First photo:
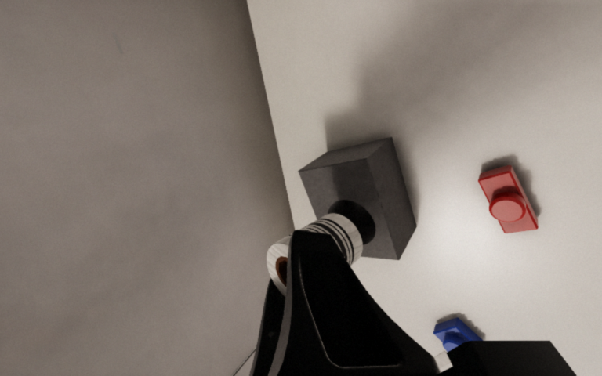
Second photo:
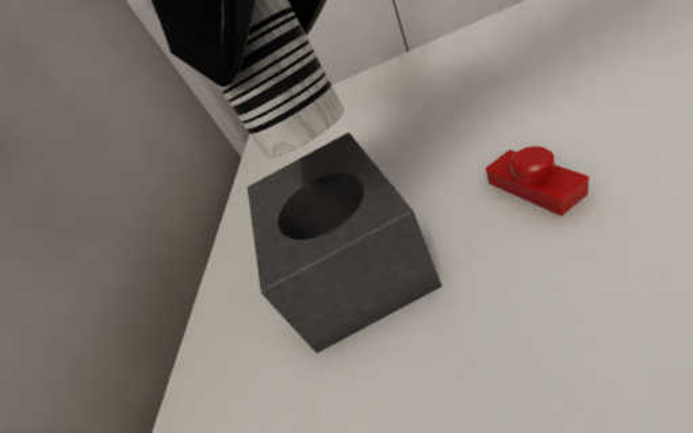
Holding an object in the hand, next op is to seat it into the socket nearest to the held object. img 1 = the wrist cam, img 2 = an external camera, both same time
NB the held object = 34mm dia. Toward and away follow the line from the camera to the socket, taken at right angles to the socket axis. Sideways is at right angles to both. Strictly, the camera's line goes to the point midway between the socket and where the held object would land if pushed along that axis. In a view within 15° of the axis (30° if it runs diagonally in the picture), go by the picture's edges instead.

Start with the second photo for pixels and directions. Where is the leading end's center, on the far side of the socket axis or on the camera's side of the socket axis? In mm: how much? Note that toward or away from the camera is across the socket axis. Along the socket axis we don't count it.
5 mm to the far side

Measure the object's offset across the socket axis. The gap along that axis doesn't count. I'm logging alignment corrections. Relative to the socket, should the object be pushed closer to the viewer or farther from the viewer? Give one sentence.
It should be pushed closer to the viewer.

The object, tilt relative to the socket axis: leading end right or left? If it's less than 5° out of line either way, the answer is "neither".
neither

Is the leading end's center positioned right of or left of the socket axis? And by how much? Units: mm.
8 mm right

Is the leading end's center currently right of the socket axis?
yes

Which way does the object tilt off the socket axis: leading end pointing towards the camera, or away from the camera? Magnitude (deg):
11° towards
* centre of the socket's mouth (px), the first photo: (350, 223)
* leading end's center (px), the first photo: (339, 238)
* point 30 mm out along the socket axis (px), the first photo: (329, 247)
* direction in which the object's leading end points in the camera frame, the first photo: [0.67, -0.26, 0.70]
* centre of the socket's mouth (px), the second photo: (319, 203)
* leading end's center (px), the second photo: (304, 132)
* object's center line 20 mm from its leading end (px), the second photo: (274, 82)
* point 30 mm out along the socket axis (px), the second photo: (284, 143)
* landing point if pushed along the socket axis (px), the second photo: (334, 188)
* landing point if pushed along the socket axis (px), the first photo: (358, 216)
